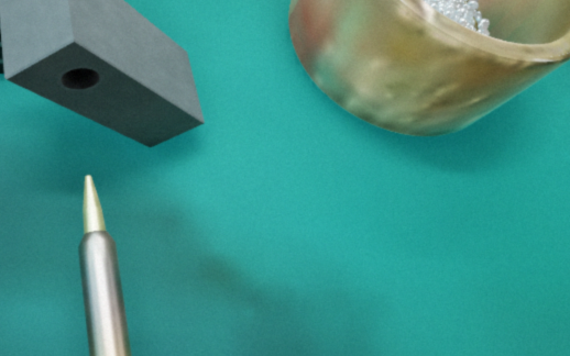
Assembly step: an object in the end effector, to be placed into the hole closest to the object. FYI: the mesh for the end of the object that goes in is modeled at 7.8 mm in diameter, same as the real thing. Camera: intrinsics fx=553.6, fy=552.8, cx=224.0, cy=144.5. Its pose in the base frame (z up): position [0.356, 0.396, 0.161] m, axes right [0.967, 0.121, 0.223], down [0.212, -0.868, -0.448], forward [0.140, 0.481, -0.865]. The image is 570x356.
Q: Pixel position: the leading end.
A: (87,175)
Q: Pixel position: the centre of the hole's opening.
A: (80,79)
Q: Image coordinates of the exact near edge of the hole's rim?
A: (79,68)
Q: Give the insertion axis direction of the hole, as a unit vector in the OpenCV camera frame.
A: [-0.23, -0.89, 0.40]
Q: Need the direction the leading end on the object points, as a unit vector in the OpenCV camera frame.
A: [-0.22, -0.88, 0.42]
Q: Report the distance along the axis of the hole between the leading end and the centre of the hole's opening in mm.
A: 26 mm
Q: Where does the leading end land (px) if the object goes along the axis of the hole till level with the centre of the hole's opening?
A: (73,74)
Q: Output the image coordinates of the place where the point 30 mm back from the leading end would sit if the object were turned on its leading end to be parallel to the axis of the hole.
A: (107,312)
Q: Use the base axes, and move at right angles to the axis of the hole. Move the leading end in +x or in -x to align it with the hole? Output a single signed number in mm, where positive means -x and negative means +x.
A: -2
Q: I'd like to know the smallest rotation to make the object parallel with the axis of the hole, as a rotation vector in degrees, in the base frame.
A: [1, 0, 1]
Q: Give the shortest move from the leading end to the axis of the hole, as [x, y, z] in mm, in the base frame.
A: [1.5, 0.6, -2.1]
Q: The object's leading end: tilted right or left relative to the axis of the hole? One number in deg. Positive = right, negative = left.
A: 1
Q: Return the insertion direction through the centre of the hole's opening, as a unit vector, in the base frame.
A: [-0.35, 0.94, 0.00]
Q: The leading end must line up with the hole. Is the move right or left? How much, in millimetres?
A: Right, 1 mm
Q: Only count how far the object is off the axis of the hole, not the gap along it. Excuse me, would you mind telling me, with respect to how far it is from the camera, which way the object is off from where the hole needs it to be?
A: Too near the camera
